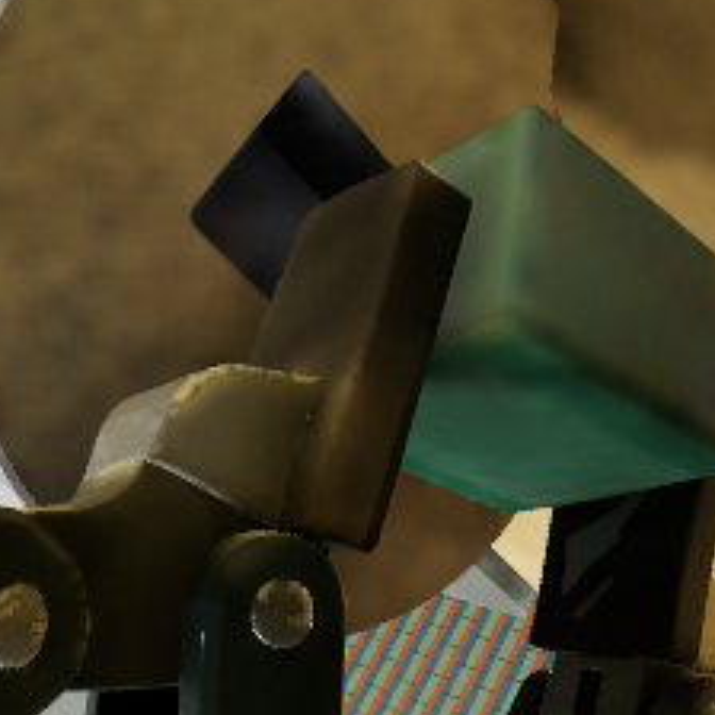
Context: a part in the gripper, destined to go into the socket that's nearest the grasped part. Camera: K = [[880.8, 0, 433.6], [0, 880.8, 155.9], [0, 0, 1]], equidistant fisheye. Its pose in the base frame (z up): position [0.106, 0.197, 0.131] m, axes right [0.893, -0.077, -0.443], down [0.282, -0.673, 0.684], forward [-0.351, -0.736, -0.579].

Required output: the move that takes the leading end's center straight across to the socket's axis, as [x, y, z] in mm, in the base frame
[-5.9, 8.7, -15.3]
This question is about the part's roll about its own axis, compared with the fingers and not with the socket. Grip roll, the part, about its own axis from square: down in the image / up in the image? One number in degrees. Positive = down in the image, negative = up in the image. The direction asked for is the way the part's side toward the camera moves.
2
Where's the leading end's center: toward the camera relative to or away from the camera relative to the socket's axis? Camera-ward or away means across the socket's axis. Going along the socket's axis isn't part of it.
Toward
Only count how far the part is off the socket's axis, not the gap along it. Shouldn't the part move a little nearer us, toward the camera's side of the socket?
No
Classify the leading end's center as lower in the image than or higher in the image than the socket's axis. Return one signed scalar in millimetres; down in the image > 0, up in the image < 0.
18.5
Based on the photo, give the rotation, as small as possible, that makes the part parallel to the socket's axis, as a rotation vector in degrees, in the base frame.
[7, -10, -9]
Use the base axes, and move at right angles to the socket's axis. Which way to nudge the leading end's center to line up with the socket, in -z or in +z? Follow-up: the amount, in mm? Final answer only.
-z, 15.3 mm
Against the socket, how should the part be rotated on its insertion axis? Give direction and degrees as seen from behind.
Clockwise 12°
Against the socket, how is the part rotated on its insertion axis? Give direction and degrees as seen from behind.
Anticlockwise 12°
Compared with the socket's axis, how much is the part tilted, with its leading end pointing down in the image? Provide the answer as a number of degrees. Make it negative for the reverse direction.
15
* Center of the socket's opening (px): (348, 244)
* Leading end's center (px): (413, 378)
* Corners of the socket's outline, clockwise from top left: (306, 64), (475, 264), (392, 417), (185, 217)
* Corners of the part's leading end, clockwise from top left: (313, 223), (525, 352), (507, 517), (263, 410)
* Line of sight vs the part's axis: 44°
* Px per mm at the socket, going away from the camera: 5.4
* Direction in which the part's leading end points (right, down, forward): [-0.68, 0.39, 0.62]
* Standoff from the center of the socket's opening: 15.0 mm
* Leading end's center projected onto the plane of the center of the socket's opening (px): (341, 374)
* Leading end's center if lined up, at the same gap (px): (420, 236)
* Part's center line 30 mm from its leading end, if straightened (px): (607, 385)
